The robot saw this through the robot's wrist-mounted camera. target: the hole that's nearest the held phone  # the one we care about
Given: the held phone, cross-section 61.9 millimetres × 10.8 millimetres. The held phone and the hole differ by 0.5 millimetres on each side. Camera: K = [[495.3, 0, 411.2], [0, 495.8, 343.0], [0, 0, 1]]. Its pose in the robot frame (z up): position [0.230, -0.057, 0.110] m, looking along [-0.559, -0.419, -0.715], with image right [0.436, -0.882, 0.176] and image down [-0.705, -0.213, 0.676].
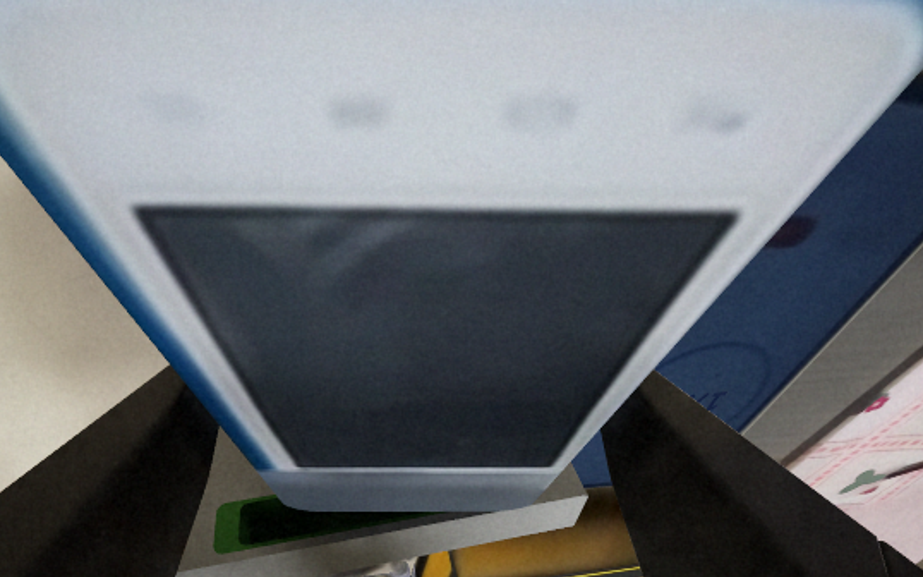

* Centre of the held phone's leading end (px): (408, 492)
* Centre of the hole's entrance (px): (359, 503)
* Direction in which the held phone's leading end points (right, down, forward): [-0.02, 0.53, 0.85]
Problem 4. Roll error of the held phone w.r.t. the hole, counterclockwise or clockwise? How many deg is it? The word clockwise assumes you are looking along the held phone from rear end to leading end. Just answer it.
Clockwise, 11°
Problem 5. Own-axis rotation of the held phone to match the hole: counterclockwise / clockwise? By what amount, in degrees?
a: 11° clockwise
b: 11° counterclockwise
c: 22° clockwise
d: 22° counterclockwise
b
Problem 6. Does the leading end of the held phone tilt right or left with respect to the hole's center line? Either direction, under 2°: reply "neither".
neither
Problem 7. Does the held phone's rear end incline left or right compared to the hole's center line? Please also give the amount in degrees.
Left, 1°
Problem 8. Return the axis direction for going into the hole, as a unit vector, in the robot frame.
[-0.90, -0.43, 0.00]
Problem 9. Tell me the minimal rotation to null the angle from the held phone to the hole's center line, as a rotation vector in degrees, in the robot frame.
[-6, 13, -3]
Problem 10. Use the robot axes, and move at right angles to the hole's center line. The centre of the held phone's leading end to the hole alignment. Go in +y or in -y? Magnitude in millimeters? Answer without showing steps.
+y, 11.6 mm
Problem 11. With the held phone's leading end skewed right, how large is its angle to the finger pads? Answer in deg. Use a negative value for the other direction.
1
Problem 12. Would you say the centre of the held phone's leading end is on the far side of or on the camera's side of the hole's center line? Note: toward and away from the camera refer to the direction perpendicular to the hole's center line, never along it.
Camera's side
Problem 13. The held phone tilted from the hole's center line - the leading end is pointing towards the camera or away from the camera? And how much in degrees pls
Away, 15°
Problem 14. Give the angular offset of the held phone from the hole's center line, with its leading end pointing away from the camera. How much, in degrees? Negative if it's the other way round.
15
